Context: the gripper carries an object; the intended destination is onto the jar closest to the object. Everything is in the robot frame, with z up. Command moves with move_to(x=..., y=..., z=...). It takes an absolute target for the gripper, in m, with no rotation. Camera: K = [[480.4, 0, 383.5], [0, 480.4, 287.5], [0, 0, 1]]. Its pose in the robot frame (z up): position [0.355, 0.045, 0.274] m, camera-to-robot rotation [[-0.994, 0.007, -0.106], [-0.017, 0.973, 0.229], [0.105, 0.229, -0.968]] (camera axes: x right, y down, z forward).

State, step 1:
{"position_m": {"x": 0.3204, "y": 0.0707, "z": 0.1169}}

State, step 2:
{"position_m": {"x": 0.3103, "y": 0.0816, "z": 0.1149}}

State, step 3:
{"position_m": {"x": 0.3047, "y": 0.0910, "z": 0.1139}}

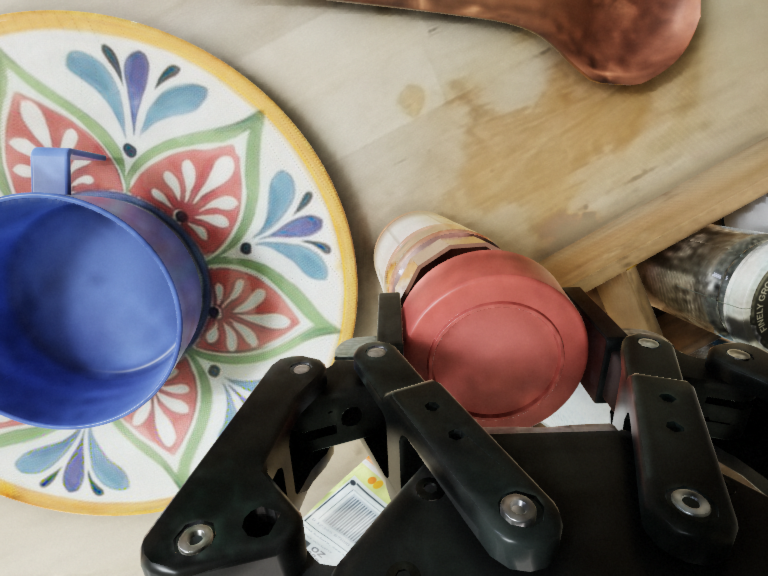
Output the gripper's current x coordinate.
0.3047
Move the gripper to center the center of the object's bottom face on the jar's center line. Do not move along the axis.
move_to(x=0.3058, y=0.0879, z=0.1139)
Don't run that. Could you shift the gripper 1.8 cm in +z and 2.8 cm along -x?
move_to(x=0.2767, y=0.0910, z=0.1319)
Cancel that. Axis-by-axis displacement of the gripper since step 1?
{"x": -0.0157, "y": 0.0203, "z": -0.0030}
